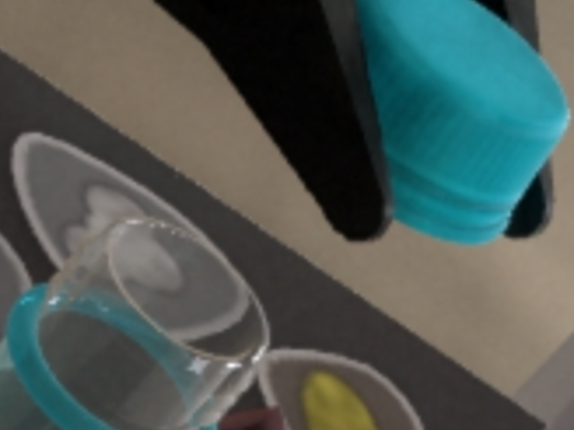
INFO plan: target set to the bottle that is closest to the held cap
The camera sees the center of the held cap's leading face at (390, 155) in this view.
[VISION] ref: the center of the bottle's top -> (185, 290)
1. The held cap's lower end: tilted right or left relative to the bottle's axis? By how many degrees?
right, 4°

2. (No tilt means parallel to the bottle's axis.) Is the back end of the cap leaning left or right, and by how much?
Left, 4°

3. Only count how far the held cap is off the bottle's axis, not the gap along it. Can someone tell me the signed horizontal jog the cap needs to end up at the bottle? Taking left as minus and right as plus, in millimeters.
-8.1 mm

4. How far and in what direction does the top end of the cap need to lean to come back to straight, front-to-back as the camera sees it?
3° toward the camera

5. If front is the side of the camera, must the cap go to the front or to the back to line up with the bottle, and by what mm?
To the front, 12.0 mm.

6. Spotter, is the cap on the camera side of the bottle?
No
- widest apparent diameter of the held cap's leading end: 271 px
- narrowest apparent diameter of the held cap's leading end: 105 px
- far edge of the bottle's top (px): (218, 253)
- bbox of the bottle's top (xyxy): [99, 215, 269, 367]
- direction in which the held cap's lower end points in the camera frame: [-0.56, 0.71, 0.42]
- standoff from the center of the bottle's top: 25.5 mm
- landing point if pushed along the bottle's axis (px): (268, 296)
